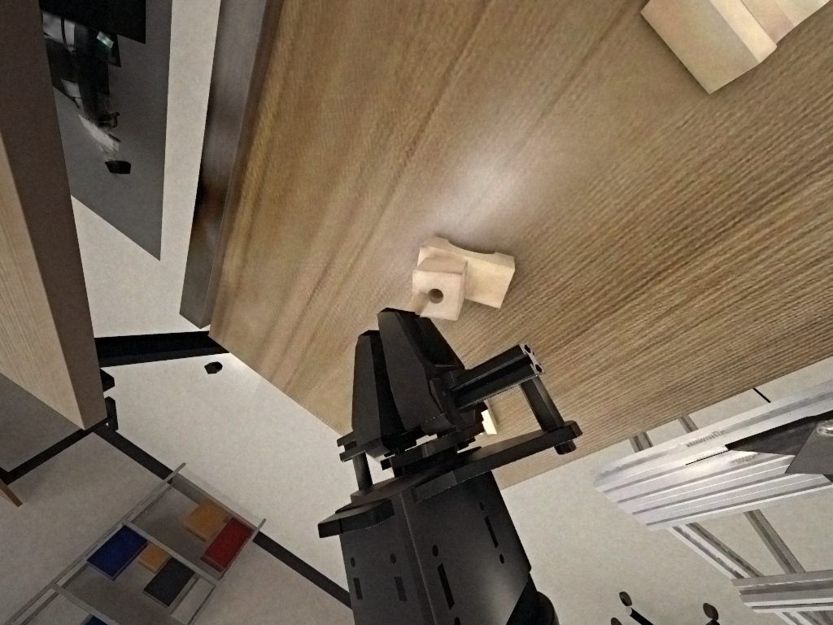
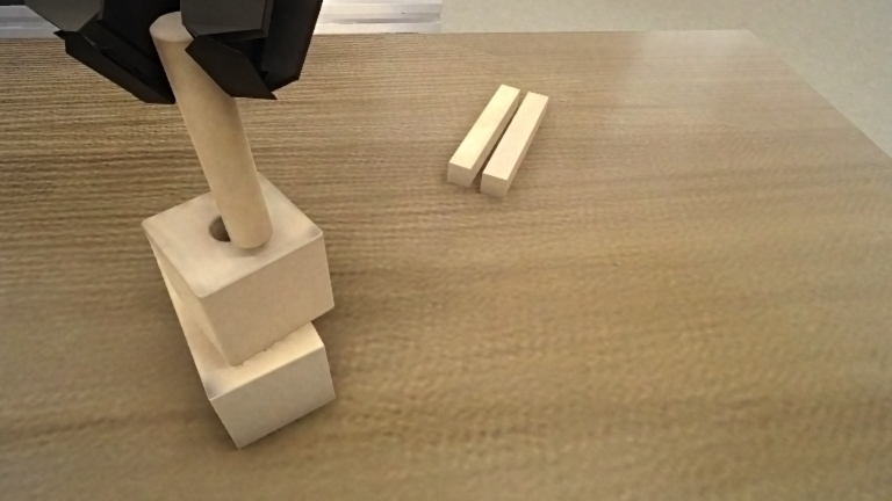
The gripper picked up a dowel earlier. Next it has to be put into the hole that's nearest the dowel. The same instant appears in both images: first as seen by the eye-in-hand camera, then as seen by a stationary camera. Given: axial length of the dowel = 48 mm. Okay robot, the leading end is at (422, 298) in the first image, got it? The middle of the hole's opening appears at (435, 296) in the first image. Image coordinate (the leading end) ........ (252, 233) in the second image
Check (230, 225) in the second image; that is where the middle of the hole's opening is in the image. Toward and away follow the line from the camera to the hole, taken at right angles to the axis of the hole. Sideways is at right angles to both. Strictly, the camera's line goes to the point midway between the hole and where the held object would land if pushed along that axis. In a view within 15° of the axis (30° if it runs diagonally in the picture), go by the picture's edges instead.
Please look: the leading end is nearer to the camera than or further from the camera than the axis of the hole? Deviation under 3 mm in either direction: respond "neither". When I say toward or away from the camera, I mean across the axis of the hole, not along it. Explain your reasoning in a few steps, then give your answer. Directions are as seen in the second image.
The second image: leading end at (252, 233), hole at (230, 225)
The first image: leading end at (422, 298), hole at (435, 296)
Let g be the gap along the axis, d the offset away from the second image's camera, and s the offset to the right in the second image
s ≈ 3.7 mm
In the second image it looks -3.0 mm out along the axis: 0.74 g + 0.68 d - 0.01 s = -3.0
In the first image it looks -6.2 mm across the axis (right is positive): 0.99 d + 0.14 s = -6.2
Solving: g = 2.2 mm, d = -6.8 mm
Answer: nearer
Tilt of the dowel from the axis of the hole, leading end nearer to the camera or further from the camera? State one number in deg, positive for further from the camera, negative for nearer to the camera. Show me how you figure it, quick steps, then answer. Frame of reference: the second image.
Leading end at (252, 233)
30 mm back along its center line: (213, 119)
If it were straight, that would be at (215, 118)
The difference has a component of 1.2 px nearer to the camera
At about 3.18 px/mm, that's 1.2 / 3.18 = 0.4 mm
Its back end leans asin(0.4 / 30) = 1° that way, so its leading end points further from the camera
Answer: 1
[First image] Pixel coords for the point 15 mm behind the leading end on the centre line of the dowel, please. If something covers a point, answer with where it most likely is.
(414, 309)
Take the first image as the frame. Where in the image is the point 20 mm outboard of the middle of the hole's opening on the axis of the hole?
(427, 311)
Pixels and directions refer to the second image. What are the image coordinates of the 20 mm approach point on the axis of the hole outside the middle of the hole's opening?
(206, 155)
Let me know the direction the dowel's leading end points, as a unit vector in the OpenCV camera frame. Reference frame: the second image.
[-0.05, 0.66, 0.75]
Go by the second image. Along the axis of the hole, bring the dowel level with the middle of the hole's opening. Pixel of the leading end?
(254, 240)
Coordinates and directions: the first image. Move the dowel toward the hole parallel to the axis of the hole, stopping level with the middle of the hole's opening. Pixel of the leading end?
(423, 297)
